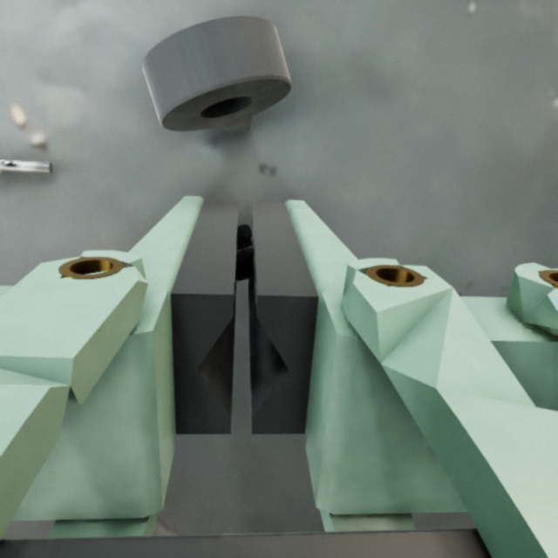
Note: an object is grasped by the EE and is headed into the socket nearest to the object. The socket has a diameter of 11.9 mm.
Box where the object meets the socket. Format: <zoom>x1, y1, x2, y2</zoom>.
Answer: <zoom>0, 10, 320, 330</zoom>
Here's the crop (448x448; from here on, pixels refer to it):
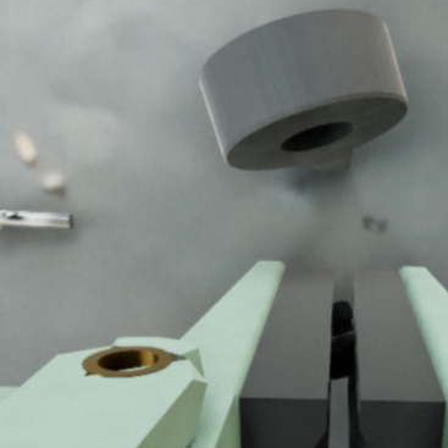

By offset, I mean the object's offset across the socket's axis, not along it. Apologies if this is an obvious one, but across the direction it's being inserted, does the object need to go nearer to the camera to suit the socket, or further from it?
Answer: further

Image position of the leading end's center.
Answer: (332, 303)

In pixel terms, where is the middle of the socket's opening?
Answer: (318, 137)

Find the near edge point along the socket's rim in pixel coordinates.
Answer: (315, 126)

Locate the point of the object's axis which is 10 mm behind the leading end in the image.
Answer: (351, 364)

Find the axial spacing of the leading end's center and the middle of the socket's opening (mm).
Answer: 25.2 mm

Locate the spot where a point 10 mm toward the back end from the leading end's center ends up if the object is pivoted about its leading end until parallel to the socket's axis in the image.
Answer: (351, 364)

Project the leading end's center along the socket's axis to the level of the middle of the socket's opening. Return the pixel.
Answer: (283, 143)
